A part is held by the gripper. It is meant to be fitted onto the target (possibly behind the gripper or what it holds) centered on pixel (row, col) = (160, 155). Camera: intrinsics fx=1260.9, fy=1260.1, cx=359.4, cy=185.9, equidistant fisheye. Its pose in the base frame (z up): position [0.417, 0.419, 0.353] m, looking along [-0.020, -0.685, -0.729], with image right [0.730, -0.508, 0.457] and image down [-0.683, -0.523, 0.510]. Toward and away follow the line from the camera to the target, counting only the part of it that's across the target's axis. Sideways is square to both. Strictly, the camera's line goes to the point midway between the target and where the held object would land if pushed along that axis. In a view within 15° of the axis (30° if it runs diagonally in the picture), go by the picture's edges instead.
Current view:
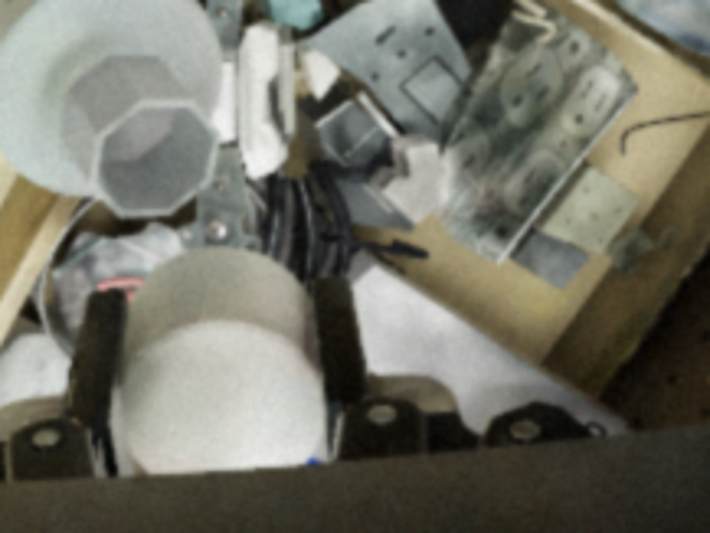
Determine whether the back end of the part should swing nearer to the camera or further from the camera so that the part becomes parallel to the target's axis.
further

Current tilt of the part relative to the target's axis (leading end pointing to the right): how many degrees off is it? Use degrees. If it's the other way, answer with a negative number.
15

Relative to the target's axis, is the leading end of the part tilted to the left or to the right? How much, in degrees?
right, 15 degrees

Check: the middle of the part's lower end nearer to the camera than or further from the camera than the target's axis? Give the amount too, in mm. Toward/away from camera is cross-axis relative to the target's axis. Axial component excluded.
further, 8.7 mm

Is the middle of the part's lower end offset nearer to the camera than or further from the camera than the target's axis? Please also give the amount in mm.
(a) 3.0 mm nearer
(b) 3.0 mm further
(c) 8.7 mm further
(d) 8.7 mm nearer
c

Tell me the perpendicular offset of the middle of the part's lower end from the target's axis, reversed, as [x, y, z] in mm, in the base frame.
[8.7, 6.9, 0.0]

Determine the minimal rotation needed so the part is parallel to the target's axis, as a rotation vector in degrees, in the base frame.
[22, 11, 0]

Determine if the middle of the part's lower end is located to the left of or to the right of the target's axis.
left

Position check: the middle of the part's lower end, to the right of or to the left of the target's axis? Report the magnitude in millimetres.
left, 6.9 mm

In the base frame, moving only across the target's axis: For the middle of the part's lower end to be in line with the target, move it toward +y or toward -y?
+y

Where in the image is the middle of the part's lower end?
[221, 331]

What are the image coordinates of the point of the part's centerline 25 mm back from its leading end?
[221, 413]

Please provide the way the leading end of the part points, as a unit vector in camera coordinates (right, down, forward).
[-0.09, -0.39, 0.91]

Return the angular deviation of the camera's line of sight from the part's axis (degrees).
30 degrees

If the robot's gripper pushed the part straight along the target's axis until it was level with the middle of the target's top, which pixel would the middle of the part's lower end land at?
[145, 210]
